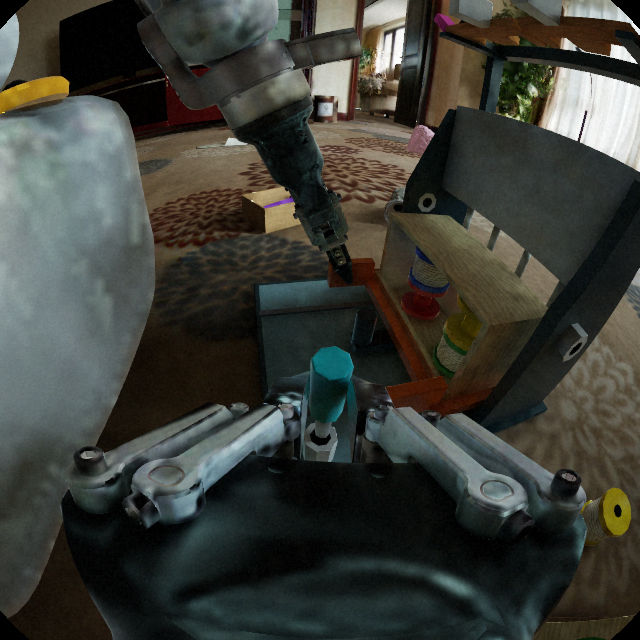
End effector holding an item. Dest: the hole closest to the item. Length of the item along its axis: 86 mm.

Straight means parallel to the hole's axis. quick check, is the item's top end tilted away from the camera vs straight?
no

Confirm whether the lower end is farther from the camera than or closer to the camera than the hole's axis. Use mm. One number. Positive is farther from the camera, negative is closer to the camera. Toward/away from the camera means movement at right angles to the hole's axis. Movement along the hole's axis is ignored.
0

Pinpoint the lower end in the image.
(321, 434)

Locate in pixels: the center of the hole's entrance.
(320, 436)

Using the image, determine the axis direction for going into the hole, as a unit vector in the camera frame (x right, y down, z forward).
[-0.05, 0.74, 0.68]

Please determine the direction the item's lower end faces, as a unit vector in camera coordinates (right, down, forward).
[-0.05, 0.68, 0.74]

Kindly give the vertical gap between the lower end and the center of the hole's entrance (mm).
2 mm

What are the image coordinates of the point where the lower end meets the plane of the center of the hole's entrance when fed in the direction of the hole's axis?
(321, 435)
